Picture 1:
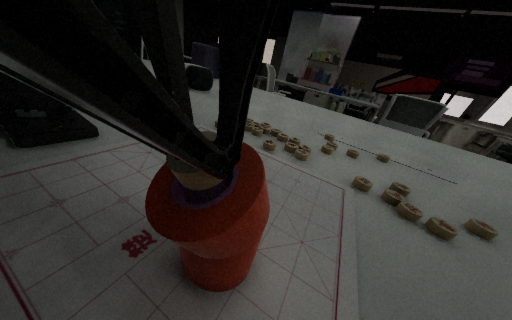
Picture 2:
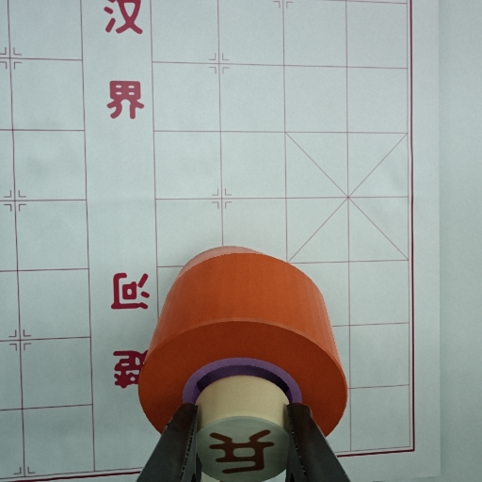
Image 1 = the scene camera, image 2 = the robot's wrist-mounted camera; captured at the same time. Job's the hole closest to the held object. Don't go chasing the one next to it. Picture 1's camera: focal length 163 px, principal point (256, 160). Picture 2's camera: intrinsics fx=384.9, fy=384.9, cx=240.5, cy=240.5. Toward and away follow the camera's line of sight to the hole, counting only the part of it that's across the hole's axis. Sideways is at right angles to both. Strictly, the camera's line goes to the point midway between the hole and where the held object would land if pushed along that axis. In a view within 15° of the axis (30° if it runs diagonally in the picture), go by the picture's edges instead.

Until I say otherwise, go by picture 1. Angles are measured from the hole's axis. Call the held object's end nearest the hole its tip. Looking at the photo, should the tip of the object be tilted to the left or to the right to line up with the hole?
To the right.

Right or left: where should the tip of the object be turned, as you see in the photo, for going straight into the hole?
right

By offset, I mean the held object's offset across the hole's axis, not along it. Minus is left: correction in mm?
-2.4 mm

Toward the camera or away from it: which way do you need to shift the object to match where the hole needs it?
Toward

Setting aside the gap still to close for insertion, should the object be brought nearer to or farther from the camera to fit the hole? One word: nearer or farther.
nearer
